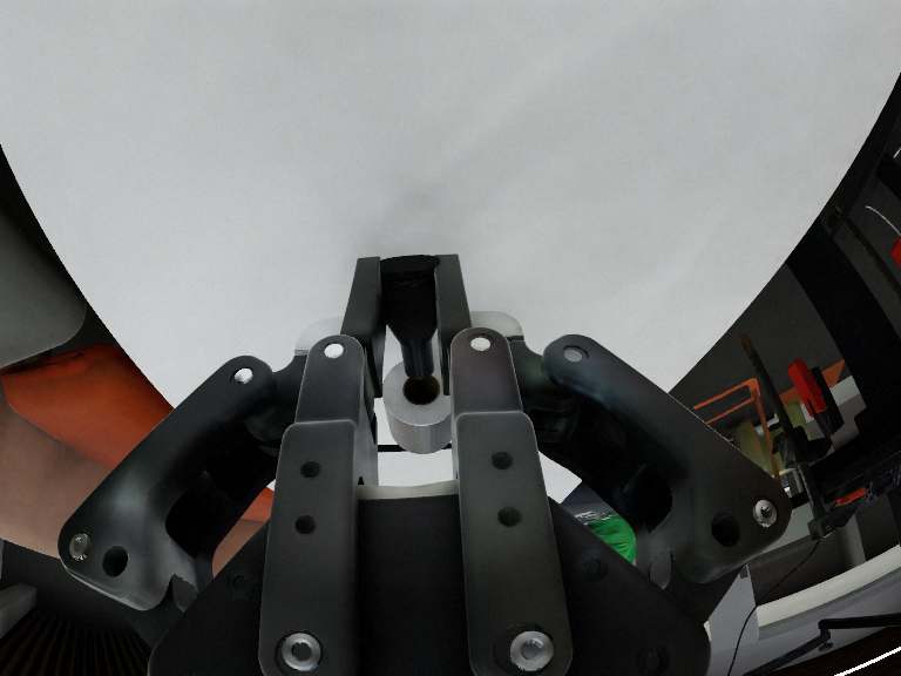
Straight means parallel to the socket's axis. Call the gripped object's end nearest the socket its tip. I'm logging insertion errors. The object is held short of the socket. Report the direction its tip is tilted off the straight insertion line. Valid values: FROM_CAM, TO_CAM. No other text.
TO_CAM

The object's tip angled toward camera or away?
toward

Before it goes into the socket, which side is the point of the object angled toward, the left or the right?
It's angled toward the right.

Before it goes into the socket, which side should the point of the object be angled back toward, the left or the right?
It should be angled back toward the left.

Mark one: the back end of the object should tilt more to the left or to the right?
right

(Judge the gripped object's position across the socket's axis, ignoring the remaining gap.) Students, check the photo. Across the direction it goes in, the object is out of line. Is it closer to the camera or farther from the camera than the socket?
Farther
